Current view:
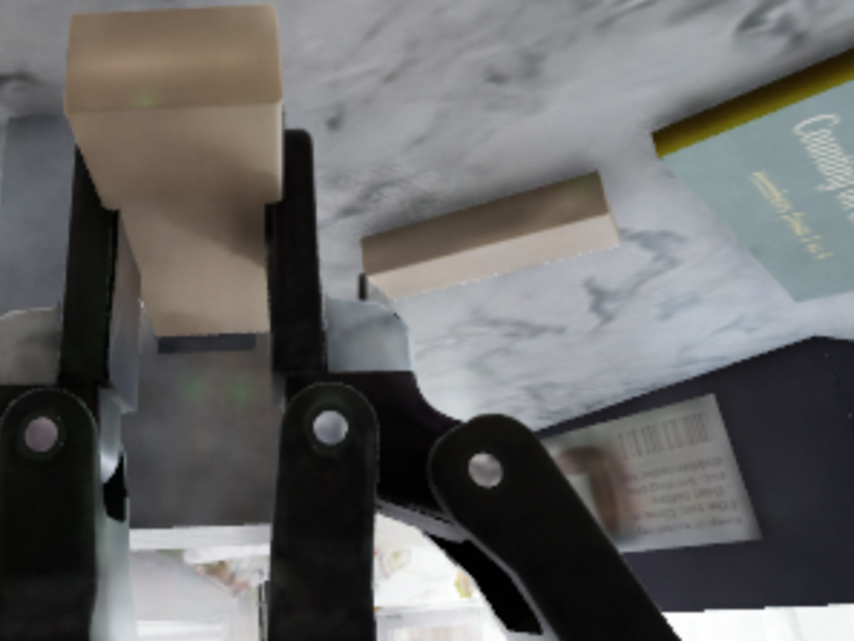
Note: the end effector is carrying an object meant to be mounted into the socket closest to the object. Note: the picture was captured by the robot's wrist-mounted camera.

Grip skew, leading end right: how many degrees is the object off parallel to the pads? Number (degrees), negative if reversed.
1
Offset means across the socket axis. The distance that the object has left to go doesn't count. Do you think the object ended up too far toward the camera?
Yes
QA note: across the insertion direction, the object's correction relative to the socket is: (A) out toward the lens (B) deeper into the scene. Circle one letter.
B
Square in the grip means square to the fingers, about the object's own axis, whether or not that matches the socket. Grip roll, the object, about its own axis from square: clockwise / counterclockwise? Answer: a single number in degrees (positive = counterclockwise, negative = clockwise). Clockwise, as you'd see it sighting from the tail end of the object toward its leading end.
2
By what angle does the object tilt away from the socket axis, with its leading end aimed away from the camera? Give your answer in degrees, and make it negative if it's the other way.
0
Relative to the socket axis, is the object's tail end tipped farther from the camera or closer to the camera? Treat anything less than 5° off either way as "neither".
neither
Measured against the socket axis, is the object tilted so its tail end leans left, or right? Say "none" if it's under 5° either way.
none
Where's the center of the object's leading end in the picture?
(217, 301)
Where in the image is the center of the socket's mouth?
(194, 318)
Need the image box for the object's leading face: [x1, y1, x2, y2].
[155, 265, 282, 338]
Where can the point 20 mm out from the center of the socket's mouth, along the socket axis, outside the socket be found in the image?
(184, 281)
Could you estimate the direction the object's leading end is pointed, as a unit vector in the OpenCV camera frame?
[0.02, 0.41, 0.91]
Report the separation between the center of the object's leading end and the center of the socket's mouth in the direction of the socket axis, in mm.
14.3 mm
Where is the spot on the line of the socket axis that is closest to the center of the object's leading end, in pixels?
(187, 292)
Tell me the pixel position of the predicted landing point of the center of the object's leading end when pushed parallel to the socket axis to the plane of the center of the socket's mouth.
(222, 326)
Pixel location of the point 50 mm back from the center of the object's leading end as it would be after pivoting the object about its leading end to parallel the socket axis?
(191, 170)
